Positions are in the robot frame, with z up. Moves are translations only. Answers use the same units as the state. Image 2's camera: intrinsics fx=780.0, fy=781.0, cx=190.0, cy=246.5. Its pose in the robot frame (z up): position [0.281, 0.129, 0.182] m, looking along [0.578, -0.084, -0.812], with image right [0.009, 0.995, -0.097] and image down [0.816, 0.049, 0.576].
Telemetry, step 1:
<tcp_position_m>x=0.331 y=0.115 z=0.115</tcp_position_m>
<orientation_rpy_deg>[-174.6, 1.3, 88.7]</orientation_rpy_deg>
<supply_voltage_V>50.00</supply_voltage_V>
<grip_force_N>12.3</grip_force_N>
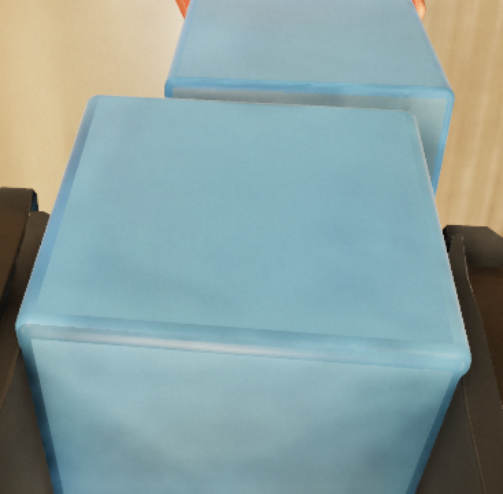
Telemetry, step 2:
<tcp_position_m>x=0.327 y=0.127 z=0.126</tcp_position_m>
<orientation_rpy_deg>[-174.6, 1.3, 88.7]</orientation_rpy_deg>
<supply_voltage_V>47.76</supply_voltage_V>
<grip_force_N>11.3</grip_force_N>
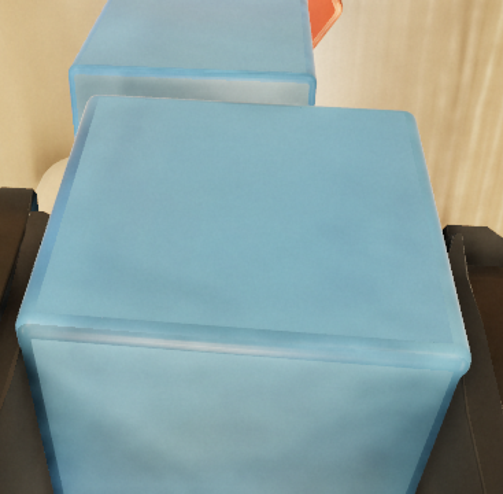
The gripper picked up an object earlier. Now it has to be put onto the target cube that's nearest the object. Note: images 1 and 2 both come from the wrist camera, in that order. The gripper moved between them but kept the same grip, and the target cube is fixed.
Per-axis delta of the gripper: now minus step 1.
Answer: x=-0.004 y=0.012 z=0.011
